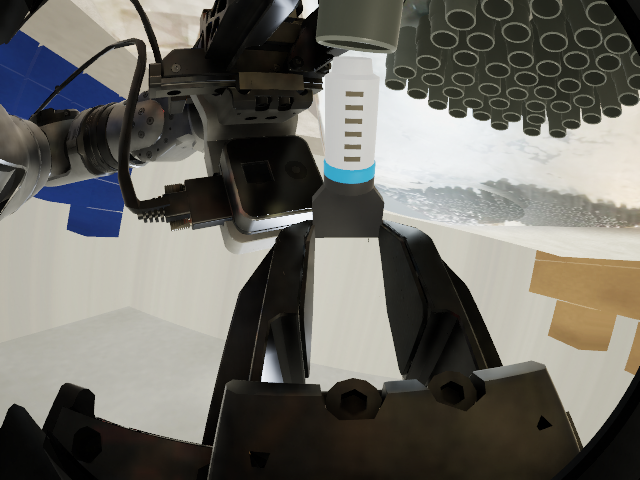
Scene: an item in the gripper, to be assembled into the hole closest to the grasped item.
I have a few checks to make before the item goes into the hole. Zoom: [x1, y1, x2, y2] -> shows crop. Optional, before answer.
[250, 0, 510, 260]
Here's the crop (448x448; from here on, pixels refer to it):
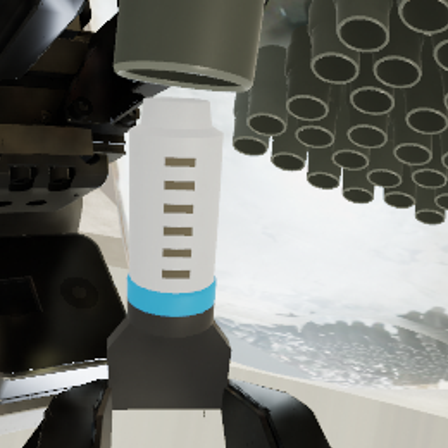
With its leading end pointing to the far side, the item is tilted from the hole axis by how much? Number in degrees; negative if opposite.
-10
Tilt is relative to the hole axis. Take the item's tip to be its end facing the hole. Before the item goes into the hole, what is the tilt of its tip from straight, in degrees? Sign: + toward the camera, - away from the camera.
+10°
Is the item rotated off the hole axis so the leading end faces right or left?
left
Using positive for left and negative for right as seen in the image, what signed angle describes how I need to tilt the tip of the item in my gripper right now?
-5°
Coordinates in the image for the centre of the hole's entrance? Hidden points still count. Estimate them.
(182, 80)
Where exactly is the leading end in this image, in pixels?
(176, 99)
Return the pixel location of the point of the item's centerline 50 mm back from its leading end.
(167, 370)
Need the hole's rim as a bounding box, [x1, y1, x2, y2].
[121, 69, 244, 90]
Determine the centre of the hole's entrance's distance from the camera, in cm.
8.4 cm
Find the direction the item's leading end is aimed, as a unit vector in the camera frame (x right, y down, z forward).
[-0.01, -0.78, -0.63]
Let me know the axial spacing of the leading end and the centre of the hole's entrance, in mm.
3 mm
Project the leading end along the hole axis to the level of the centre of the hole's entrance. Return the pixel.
(179, 79)
